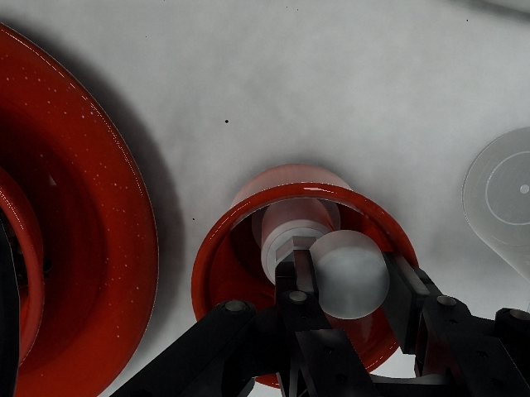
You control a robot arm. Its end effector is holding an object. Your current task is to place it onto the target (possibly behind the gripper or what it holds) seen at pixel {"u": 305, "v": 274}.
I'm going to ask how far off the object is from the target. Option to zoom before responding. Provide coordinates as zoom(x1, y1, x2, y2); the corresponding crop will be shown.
zoom(240, 130, 450, 340)
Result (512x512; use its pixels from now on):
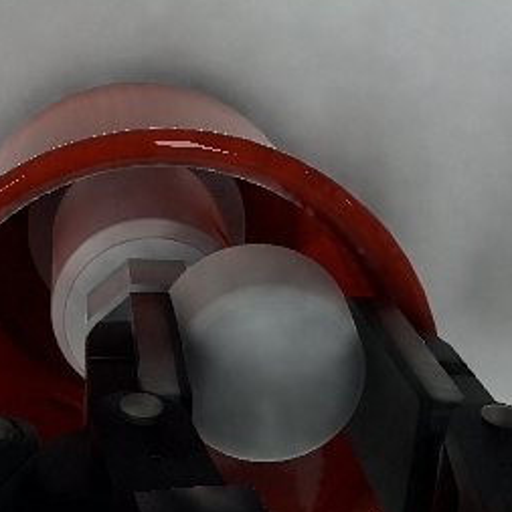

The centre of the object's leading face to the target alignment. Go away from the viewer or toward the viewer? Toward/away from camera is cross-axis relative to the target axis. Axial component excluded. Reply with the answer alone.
Away

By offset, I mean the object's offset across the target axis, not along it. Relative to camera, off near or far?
Near
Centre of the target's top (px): [158, 351]
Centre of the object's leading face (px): [252, 335]
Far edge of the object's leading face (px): [274, 419]
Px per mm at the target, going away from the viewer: 5.3
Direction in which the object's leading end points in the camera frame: [0.02, -0.28, 0.96]
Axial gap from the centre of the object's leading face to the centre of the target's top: 6.7 mm
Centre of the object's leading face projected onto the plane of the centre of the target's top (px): [246, 318]
